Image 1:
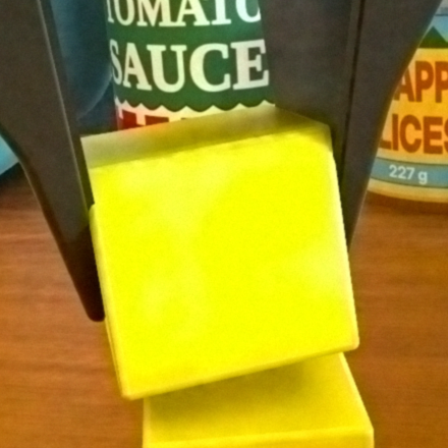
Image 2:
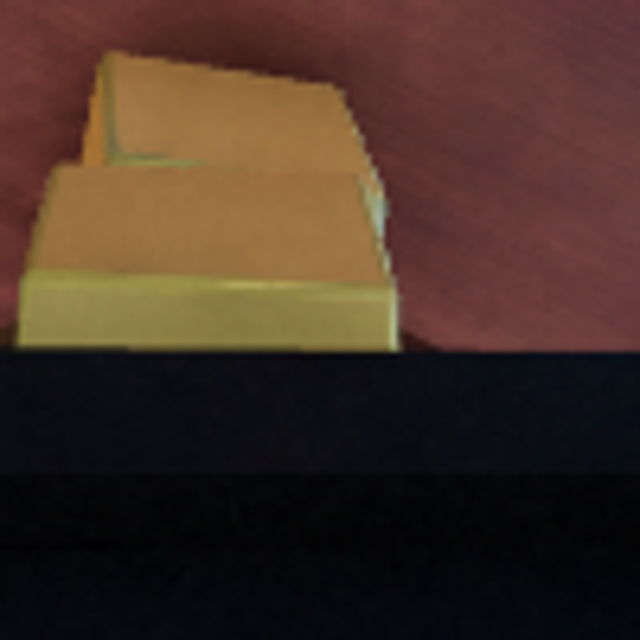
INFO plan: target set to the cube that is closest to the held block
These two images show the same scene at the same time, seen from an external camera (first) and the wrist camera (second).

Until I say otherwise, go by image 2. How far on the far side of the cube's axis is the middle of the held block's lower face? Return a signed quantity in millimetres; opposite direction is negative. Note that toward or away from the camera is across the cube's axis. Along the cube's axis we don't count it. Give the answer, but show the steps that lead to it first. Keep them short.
Image 2: leading end at [201, 329], cube at [222, 327]
Image 1: leading end at [223, 340], cube at [248, 381]
Let g be the gap along the axis, d the offset away from image 2's camera, and s the offset to the right in image 2
s ≈ -2.1 mm
In image 2 it looks -0.3 mm out along the axis: 0.46 g + 0.89 d + 0.01 s = -0.3
In image 1 it looks 5.8 mm out along the axis: 0.88 g - 0.43 d + 0.19 s = 5.8
Solving: g = 5.5 mm, d = -3.2 mm
So: -3.2
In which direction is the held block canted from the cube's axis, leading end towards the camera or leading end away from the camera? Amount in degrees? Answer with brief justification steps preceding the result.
Leading end at [201, 329]
10 mm back along its center line: [202, 374]
If it were straight, that would be at [210, 388]
The difference has a component of 14.5 px towards the camera
At about 11.72 px/mm, that's 14.5 / 11.72 = 1.2 mm
Its back end leans asin(1.2 / 10) = 7° that way, so its leading end points away from the camera
So: away, 7°
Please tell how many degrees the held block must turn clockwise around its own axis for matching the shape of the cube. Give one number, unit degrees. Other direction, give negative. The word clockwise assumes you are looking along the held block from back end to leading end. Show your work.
Across its leading end, its midline runs from [40, 323] to [362, 334]
Matched to the cube, that would run from [42, 299] to [361, 358]
So it's rolled about 8° counterclockwise
So: 8
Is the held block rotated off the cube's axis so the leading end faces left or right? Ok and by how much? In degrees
right, 3°
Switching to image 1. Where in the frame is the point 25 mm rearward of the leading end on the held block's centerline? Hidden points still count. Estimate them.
[194, 162]
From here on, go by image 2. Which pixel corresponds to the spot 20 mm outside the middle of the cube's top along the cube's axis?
[245, 450]
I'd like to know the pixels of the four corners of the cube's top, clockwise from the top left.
[103, 150], [391, 193], [342, 506], [49, 466]
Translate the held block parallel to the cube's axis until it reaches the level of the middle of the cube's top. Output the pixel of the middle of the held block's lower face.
[196, 300]
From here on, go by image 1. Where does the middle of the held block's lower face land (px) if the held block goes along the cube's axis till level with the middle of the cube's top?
[225, 375]
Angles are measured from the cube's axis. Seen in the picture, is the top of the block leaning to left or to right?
left
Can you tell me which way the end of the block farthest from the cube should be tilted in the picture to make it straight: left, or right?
Right
